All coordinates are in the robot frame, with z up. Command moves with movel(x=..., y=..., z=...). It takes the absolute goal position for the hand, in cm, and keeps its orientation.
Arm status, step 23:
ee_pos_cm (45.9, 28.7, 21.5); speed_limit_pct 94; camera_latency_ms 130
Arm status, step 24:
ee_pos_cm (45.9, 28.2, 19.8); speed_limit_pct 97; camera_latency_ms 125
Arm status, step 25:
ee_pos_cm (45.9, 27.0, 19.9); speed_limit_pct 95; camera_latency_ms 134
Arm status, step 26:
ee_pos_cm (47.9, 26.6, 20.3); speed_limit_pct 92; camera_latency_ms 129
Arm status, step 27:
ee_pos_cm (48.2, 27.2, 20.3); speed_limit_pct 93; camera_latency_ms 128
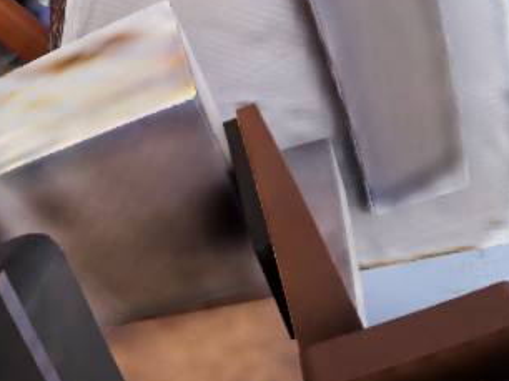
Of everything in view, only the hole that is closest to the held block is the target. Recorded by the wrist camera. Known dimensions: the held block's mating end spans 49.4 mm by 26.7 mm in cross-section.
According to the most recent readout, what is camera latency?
128 ms

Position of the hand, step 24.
(45.9, 28.2, 19.8)

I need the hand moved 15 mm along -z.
movel(x=48.2, y=27.2, z=18.8)
